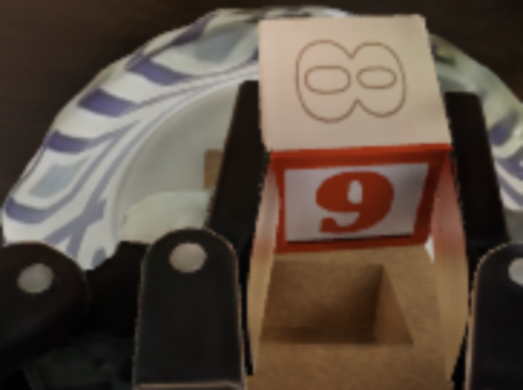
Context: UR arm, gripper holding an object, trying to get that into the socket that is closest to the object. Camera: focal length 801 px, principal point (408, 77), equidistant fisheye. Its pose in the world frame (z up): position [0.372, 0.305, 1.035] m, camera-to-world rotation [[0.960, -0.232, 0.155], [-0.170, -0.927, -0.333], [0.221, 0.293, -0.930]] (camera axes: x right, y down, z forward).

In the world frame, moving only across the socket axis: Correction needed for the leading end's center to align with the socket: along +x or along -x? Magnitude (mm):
0 mm
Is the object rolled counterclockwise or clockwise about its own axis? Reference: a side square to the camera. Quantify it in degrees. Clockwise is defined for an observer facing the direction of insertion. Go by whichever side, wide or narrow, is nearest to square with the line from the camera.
Counterclockwise, 10°
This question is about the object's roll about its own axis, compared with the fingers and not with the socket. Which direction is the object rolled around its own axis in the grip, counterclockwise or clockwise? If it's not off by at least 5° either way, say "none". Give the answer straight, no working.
Counterclockwise
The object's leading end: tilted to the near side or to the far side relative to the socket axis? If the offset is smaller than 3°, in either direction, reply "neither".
Far side
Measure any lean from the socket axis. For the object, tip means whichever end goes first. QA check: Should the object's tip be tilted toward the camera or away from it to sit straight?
The tip should be tilted 32° toward the camera.
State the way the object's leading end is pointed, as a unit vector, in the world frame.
[-0.15, -0.84, -0.52]
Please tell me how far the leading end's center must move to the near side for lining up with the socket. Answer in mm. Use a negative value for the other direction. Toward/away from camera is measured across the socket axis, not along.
0
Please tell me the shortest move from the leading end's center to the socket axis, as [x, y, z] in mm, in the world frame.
[0.2, -0.1, 0.2]
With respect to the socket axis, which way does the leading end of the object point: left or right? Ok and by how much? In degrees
Right, 1°
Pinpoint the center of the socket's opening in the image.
(325, 300)
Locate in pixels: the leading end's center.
(340, 182)
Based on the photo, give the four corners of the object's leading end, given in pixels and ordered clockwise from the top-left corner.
(260, 123), (404, 117), (428, 245), (267, 255)
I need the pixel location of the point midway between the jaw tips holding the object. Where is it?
(355, 132)
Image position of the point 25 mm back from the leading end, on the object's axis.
(348, 95)
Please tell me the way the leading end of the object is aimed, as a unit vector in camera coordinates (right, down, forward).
[-0.12, 0.67, 0.74]
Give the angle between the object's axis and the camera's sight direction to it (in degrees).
34°
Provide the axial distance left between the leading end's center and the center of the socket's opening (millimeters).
26 mm
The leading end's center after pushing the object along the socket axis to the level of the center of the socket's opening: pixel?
(324, 299)
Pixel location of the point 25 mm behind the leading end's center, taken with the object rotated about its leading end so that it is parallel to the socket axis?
(358, 53)
